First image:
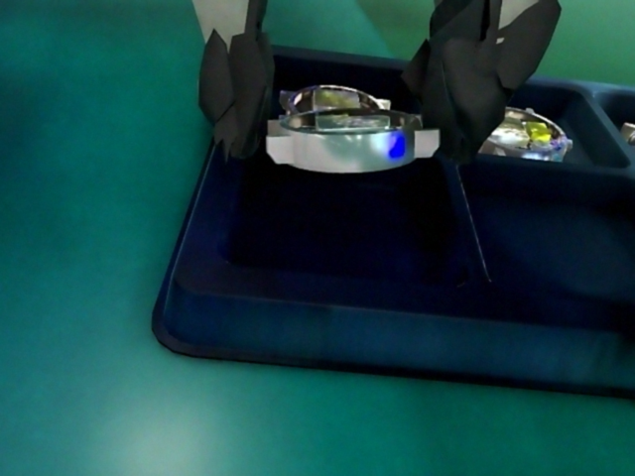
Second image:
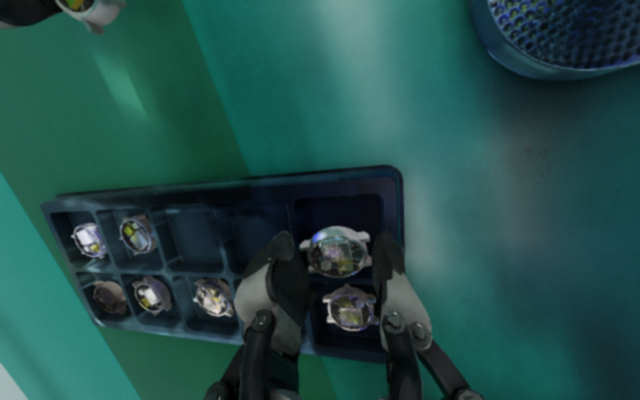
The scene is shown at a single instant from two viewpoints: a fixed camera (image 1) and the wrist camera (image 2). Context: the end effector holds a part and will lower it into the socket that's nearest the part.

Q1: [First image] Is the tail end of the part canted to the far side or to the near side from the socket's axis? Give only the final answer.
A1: far side

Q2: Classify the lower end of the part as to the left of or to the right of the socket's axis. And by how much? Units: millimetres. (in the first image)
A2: 0 mm

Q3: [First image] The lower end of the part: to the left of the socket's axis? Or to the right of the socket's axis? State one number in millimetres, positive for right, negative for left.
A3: 0

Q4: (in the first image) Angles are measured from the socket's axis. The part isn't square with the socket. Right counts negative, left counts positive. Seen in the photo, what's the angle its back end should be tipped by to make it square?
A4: -9°

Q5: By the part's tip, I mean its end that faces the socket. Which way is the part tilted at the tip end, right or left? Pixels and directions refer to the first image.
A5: Right
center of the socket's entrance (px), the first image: [344, 200]
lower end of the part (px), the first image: [349, 157]
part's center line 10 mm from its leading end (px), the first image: [348, 119]
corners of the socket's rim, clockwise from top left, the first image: [247, 134], [439, 155], [472, 288], [214, 262]
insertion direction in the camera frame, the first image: [-0.11, 0.78, 0.61]
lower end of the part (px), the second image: [336, 247]
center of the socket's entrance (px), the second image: [339, 239]
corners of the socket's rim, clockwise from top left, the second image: [292, 198], [382, 193], [386, 279], [304, 276]
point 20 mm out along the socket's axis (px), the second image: [334, 253]
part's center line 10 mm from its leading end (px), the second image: [337, 258]
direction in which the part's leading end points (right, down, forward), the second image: [0.05, -0.52, 0.86]
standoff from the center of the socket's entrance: 15 mm
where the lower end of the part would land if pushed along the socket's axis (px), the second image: [340, 237]
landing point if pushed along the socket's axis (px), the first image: [342, 203]

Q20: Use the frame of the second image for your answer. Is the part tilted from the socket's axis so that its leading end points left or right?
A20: left
